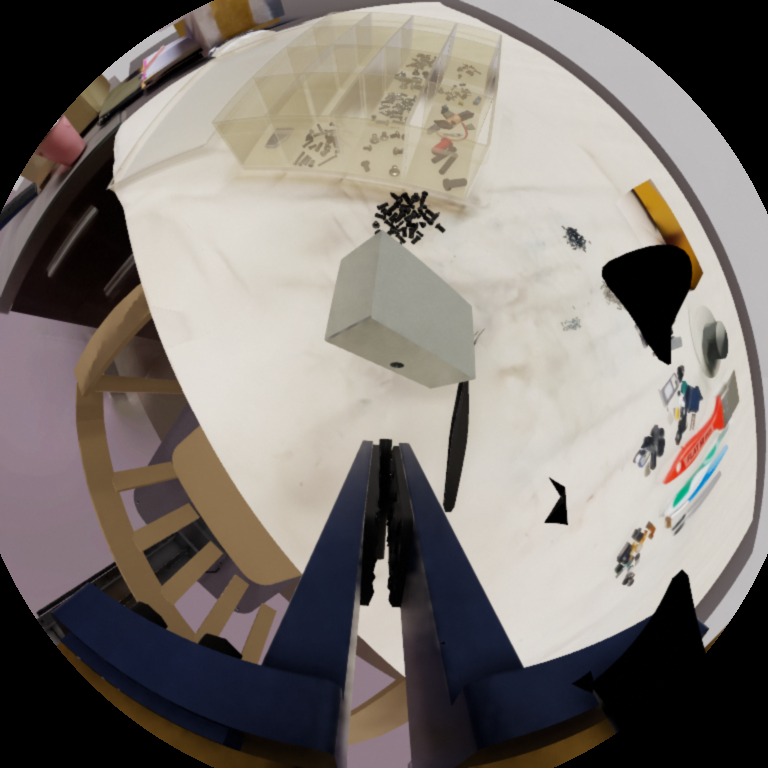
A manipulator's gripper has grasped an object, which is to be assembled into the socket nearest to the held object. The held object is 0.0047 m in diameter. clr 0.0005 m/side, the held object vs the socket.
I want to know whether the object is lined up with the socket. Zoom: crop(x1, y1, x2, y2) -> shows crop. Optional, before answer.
crop(270, 280, 510, 520)
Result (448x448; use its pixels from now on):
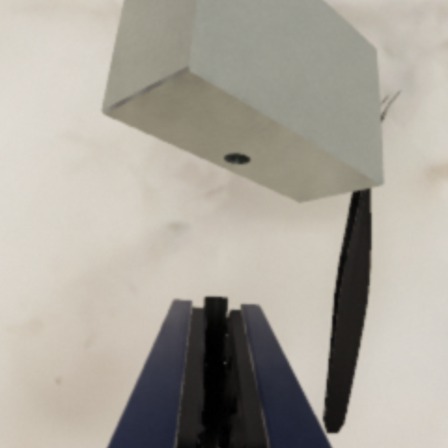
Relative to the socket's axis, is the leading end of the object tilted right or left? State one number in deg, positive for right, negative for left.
-1
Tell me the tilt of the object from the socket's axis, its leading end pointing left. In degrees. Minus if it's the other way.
1
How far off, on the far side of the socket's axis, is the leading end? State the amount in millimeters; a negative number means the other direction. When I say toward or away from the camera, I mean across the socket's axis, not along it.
-0.3
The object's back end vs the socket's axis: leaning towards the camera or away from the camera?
away
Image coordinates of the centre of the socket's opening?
(237, 159)
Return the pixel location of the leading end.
(216, 297)
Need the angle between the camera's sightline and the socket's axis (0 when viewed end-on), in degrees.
67°
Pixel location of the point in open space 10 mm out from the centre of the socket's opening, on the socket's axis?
(234, 203)
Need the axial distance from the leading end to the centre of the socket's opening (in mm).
29.6 mm
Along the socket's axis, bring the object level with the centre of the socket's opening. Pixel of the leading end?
(227, 157)
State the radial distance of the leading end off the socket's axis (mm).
2.1 mm
